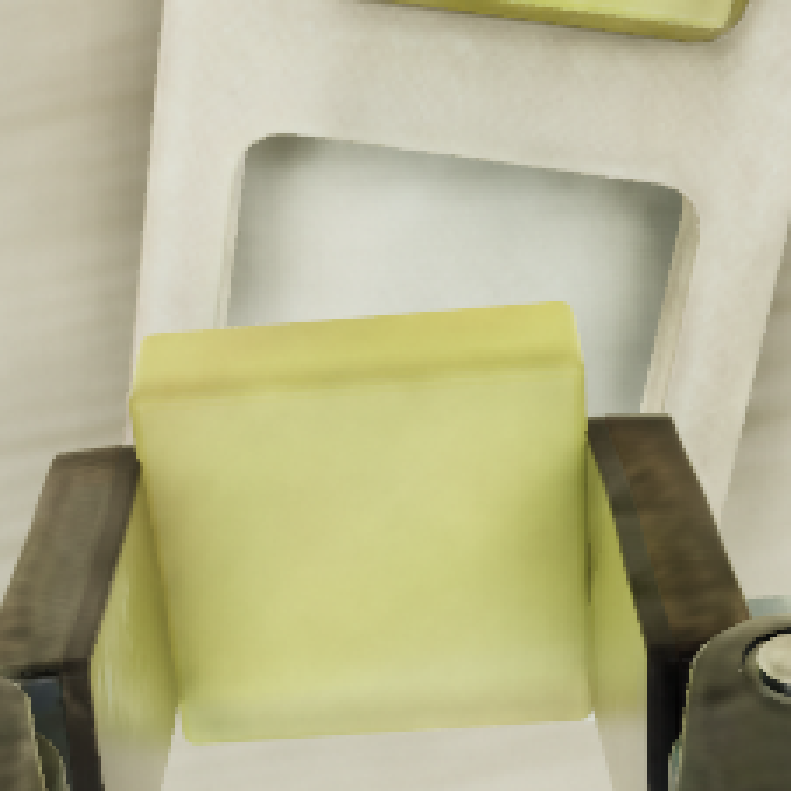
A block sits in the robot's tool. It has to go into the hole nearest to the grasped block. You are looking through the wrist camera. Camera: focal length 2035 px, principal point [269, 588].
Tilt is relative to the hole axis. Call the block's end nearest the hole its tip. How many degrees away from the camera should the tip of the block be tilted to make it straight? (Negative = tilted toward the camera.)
10°
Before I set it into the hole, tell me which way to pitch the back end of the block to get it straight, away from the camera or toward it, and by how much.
Toward the camera by 10°
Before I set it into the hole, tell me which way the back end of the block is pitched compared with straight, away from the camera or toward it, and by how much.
Away from the camera by 10°
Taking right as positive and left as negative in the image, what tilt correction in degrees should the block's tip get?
3°
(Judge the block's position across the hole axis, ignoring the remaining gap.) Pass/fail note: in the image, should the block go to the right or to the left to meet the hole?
To the right
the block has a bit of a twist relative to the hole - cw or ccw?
ccw
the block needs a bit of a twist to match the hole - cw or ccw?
cw
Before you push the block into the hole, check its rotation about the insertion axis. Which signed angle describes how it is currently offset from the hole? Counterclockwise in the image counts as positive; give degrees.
+12°
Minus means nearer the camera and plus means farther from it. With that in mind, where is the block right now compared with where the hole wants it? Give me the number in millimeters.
+3.1 mm
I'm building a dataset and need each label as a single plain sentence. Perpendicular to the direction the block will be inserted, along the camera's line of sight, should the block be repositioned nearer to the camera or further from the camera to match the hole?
It should be repositioned nearer to the camera.
